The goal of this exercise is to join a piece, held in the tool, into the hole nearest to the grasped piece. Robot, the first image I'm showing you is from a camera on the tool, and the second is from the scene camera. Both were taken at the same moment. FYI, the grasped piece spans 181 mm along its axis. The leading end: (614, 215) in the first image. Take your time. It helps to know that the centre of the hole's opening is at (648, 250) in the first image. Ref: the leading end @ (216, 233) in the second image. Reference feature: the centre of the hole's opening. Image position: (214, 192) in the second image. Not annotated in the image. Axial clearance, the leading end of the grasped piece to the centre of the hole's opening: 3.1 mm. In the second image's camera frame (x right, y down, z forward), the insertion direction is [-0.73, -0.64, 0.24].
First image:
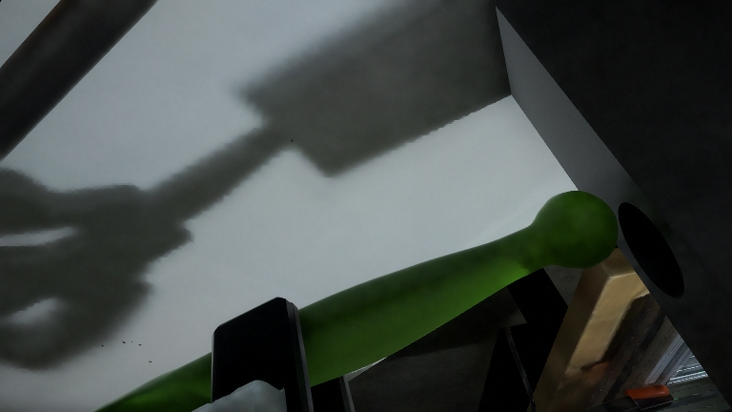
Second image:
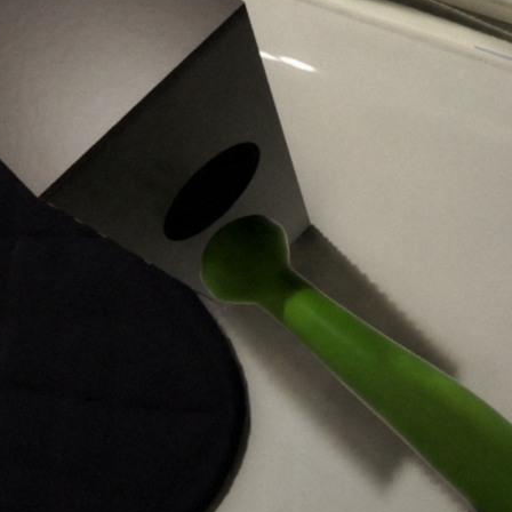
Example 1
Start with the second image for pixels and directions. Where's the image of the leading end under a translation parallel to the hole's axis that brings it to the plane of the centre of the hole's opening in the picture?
(206, 224)
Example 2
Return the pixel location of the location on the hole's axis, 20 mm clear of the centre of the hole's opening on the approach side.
(284, 255)
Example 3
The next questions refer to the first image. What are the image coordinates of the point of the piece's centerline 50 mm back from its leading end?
(408, 299)
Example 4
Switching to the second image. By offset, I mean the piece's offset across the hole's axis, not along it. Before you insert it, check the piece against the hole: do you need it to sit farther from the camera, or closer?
Closer
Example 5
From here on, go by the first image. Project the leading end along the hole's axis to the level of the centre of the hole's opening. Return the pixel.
(627, 209)
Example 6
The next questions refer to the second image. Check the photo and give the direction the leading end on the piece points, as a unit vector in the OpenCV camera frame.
[-0.73, -0.65, 0.19]
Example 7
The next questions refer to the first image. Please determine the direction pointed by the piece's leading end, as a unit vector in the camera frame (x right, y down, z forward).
[0.89, -0.41, -0.19]
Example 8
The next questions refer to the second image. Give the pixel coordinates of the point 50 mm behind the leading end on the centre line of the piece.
(391, 395)
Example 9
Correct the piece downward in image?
No
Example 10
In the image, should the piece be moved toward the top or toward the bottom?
Top
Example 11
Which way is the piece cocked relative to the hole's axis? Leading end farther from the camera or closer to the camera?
Closer
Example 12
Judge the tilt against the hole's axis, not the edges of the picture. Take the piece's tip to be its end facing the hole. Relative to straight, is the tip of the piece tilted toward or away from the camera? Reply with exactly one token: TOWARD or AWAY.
TOWARD
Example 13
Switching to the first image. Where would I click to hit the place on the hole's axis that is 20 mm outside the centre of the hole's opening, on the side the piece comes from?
(563, 288)
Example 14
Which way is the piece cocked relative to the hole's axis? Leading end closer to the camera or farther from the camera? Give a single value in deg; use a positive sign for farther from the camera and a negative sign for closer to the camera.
-1
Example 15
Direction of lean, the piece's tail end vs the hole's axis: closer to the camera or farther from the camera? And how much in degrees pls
Farther, 1°
